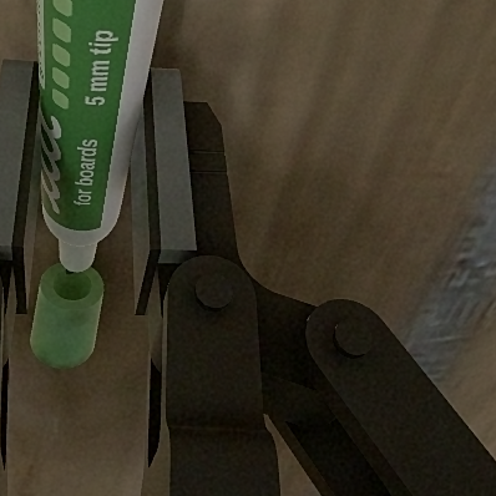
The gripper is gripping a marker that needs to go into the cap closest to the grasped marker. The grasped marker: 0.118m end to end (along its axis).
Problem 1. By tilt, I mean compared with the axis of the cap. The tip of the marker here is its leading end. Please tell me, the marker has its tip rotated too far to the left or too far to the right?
Too far to the right.

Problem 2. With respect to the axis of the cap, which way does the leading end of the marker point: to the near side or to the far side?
Far side

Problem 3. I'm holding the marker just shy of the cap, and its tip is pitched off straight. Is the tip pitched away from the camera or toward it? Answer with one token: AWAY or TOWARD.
AWAY
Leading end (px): [72, 271]
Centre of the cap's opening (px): [72, 284]
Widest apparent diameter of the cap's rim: 39 px
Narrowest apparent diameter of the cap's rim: 30 px
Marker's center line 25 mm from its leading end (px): [76, 221]
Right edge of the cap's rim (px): [91, 287]
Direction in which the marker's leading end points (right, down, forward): [-0.15, 0.57, 0.81]
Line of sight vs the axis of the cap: 40.3°
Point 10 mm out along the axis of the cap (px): [77, 257]
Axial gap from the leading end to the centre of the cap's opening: 4.7 mm
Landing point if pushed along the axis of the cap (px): [70, 283]
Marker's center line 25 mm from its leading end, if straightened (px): [84, 196]
